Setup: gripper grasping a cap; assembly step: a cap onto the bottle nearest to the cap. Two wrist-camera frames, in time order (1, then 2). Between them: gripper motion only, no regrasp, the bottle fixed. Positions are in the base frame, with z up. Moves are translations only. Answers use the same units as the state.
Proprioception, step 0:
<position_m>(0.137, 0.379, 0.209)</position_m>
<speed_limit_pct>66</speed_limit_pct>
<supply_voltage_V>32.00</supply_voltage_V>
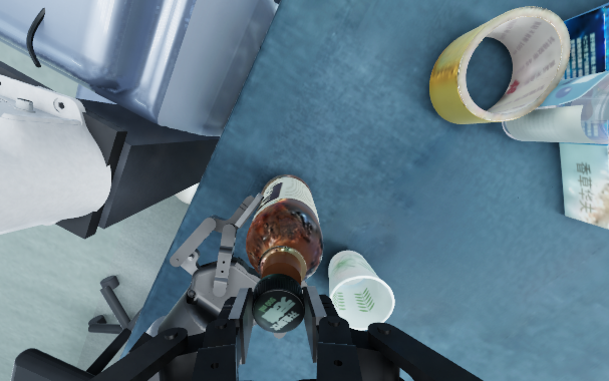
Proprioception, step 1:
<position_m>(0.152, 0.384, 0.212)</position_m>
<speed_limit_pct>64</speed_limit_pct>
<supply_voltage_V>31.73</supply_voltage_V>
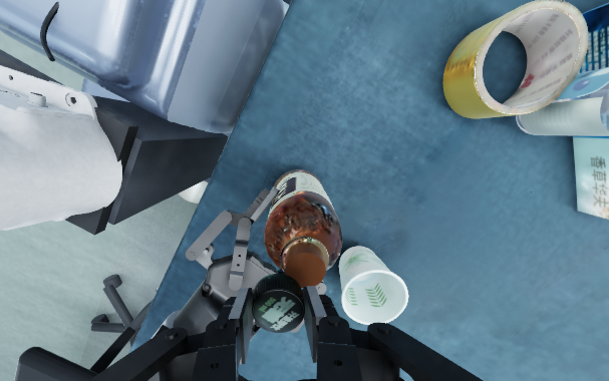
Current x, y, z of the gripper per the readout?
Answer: (0.152, 0.384, 0.212)
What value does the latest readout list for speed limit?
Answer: 64%
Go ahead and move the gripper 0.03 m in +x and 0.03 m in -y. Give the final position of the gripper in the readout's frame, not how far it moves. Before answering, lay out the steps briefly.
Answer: Now at (0.152, 0.384, 0.212)
Move by (0.030, -0.030, 0.000)
x: 0.152 + 0.030 = 0.182
y: 0.384 - 0.030 = 0.354
z: 0.212 + 0.000 = 0.212
Answer: (0.182, 0.354, 0.212)
